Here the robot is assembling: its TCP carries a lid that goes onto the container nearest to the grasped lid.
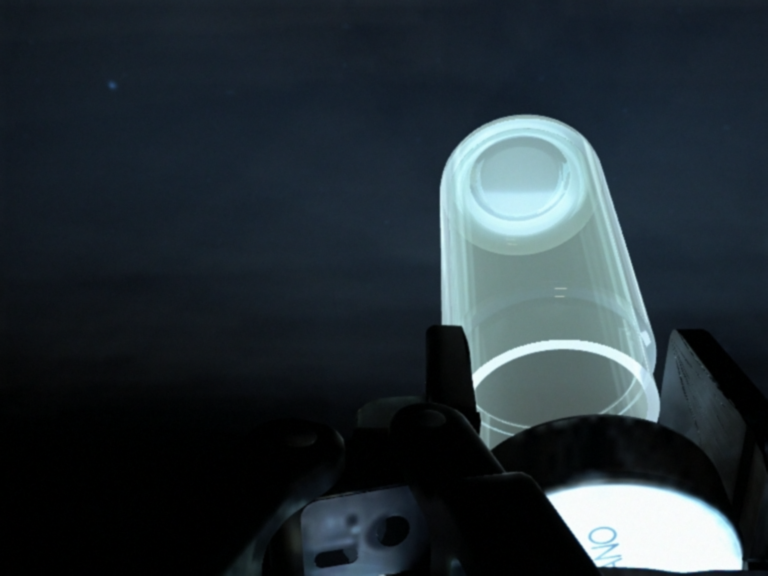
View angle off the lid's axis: 50 deg
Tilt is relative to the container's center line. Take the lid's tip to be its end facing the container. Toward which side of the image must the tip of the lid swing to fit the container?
Right
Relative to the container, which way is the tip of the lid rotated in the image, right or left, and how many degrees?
Left, 2 degrees
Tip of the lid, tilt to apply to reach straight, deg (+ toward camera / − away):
2°
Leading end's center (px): (586, 508)
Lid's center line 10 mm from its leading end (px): (596, 557)
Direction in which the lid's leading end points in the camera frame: [0.03, -0.57, 0.82]
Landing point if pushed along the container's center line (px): (571, 414)
